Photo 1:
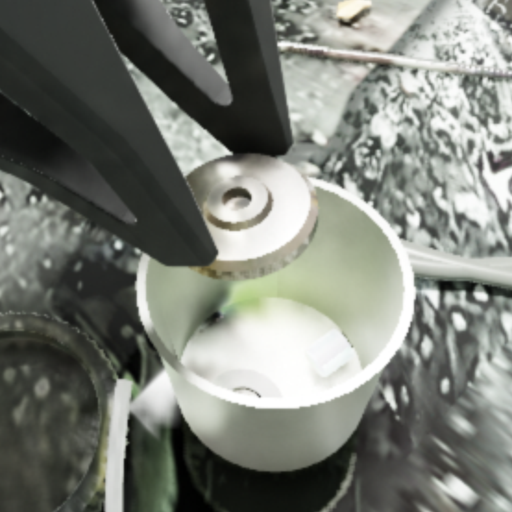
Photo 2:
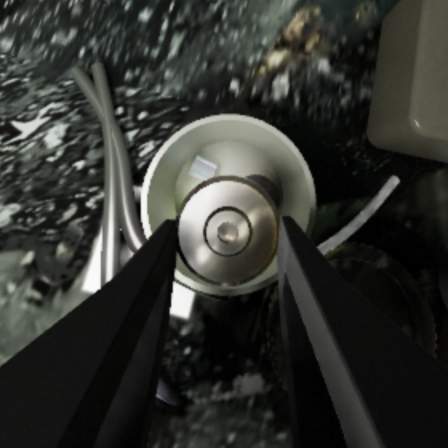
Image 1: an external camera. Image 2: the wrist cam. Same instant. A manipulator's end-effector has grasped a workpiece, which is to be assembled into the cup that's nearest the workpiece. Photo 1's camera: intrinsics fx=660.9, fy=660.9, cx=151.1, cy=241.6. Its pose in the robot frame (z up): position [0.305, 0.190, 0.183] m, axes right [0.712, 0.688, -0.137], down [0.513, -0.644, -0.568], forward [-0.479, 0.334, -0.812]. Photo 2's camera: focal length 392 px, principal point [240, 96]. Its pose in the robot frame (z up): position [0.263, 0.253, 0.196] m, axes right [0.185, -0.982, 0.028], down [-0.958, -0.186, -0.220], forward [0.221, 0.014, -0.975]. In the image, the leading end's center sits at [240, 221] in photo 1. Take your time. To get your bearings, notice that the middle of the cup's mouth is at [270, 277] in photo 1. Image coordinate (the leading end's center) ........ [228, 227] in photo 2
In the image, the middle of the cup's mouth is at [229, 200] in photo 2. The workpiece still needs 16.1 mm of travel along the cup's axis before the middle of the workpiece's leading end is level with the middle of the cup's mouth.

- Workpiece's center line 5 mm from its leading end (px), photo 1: [237, 205]
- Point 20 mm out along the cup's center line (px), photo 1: [271, 223]
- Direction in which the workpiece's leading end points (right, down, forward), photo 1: [0.21, 0.61, 0.76]
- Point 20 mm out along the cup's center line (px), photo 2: [229, 203]
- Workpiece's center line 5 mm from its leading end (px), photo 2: [227, 230]
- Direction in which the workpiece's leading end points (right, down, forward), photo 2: [-0.02, 0.12, 0.99]
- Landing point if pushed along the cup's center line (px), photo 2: [228, 222]
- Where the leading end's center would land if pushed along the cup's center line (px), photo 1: [242, 263]

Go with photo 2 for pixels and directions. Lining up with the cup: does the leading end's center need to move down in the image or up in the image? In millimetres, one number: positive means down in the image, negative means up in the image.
-7.1

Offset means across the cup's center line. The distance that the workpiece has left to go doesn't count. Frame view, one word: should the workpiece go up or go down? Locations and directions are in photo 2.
up

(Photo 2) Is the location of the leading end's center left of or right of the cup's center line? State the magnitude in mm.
0.3 mm left

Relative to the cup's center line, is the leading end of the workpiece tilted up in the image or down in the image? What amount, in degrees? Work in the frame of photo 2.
5.6° up

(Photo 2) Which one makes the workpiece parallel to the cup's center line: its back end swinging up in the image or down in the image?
Up

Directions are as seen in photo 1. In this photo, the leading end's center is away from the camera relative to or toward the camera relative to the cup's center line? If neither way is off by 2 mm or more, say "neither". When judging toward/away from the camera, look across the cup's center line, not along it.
Away

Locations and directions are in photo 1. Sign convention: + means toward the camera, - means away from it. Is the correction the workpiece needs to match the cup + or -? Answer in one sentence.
The correction is +.

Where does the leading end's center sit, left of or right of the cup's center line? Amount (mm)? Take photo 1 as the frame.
6.0 mm left
